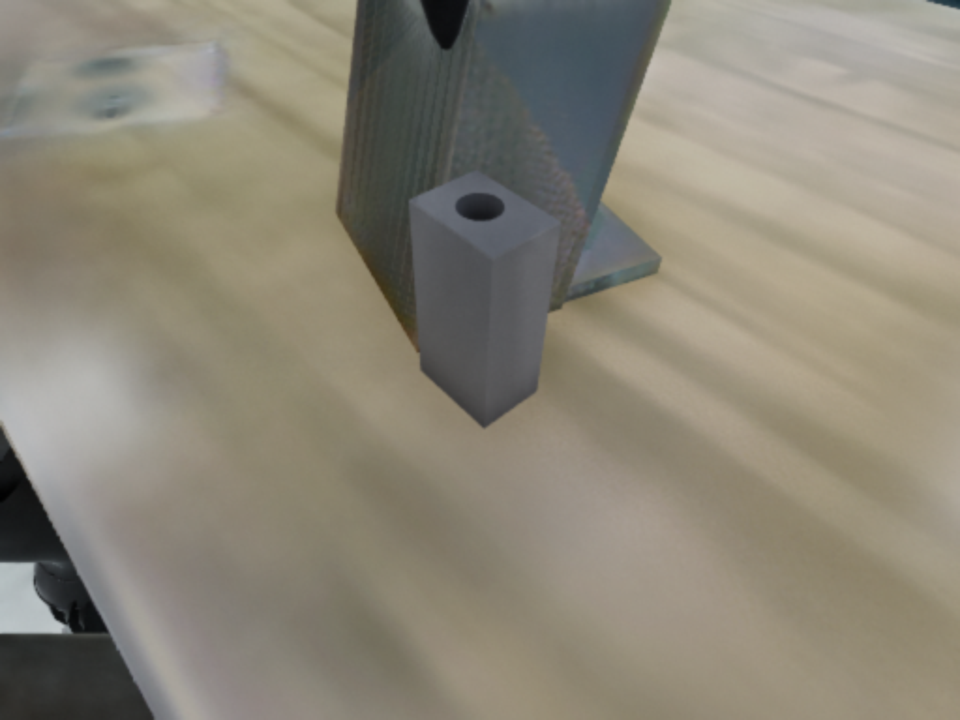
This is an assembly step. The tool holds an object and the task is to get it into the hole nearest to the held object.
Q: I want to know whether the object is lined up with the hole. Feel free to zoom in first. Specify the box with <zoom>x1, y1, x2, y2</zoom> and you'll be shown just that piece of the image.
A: <zoom>270, 0, 580, 310</zoom>
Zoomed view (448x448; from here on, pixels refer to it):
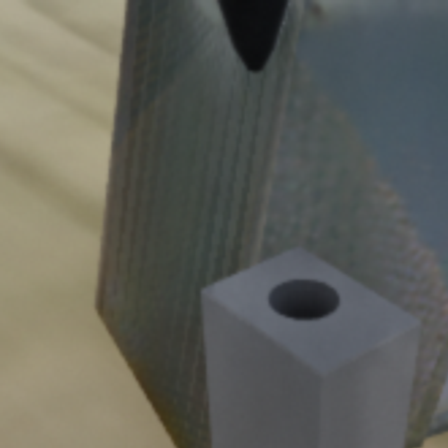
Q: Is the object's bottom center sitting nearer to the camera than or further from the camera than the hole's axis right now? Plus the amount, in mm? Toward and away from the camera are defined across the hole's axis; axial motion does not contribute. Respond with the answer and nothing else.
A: Further, 3 mm
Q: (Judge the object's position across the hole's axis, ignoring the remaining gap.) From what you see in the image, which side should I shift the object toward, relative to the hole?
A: The right
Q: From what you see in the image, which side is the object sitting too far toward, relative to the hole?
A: The left
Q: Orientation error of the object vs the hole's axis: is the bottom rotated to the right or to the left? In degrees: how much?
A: Right, 1°
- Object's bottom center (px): (255, 68)
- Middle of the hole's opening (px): (304, 299)
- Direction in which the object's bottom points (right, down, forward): [-0.02, 0.67, 0.74]
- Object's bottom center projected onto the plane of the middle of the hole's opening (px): (258, 288)
